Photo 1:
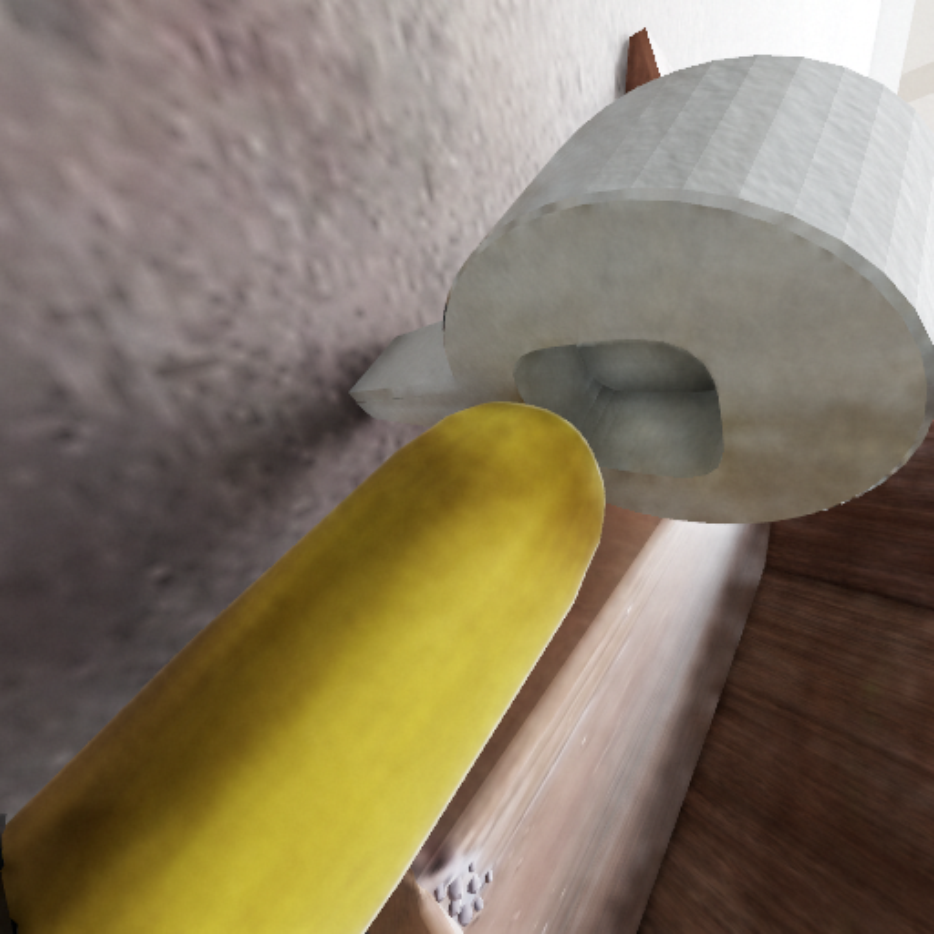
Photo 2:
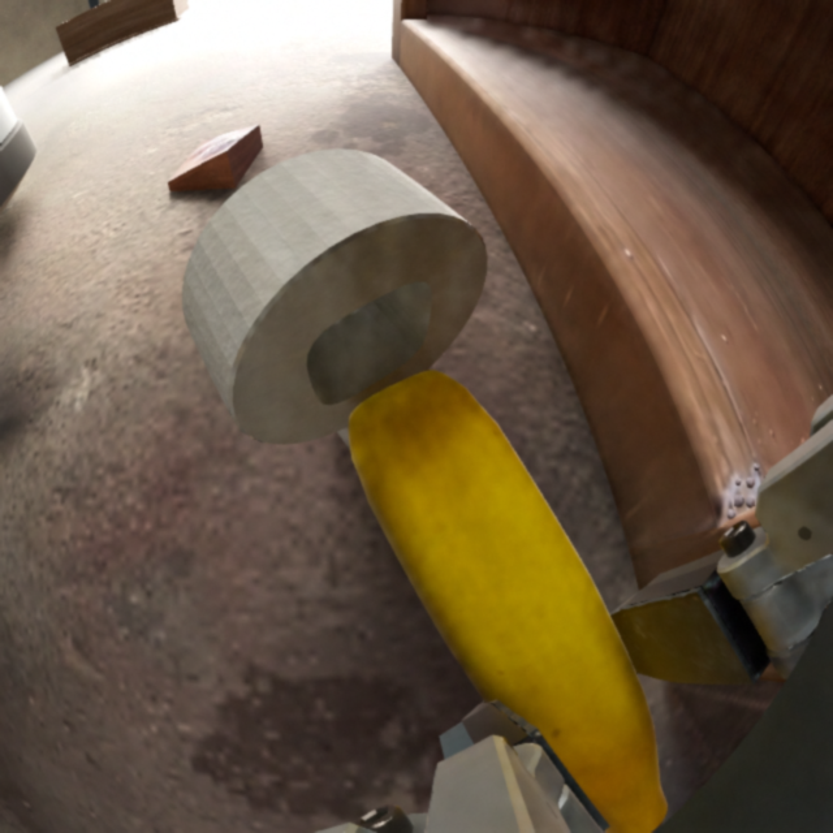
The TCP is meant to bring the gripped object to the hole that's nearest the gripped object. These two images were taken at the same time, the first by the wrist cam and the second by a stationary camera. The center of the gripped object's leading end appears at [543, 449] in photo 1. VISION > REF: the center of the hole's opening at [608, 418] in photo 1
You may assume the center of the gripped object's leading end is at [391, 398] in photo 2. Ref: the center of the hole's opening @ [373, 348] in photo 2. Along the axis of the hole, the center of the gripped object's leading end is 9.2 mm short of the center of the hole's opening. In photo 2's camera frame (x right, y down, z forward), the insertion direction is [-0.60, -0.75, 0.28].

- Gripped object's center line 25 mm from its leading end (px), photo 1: [449, 560]
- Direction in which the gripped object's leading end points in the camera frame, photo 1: [0.64, -0.70, 0.31]
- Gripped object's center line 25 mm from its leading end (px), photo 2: [446, 494]
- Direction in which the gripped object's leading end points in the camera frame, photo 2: [-0.49, -0.85, 0.21]
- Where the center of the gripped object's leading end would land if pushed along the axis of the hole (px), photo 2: [368, 369]
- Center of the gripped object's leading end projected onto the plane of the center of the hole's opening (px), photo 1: [565, 410]

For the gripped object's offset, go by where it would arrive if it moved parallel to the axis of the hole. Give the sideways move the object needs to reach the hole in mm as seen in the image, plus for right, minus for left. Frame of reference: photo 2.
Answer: +4.0 mm

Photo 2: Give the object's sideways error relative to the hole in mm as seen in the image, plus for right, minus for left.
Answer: -4.0 mm

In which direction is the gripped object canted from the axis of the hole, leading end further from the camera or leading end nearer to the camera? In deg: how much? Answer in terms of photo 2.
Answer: 4 degrees nearer

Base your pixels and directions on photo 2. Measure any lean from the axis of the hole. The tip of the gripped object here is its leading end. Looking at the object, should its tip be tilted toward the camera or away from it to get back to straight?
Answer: away

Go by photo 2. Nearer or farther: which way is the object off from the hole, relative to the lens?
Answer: Farther

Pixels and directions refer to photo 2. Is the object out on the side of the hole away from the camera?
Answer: Yes

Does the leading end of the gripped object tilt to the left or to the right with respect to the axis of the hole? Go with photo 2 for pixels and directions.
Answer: Right

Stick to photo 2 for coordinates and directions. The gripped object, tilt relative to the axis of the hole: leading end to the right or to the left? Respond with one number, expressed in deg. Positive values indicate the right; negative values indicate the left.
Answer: 9
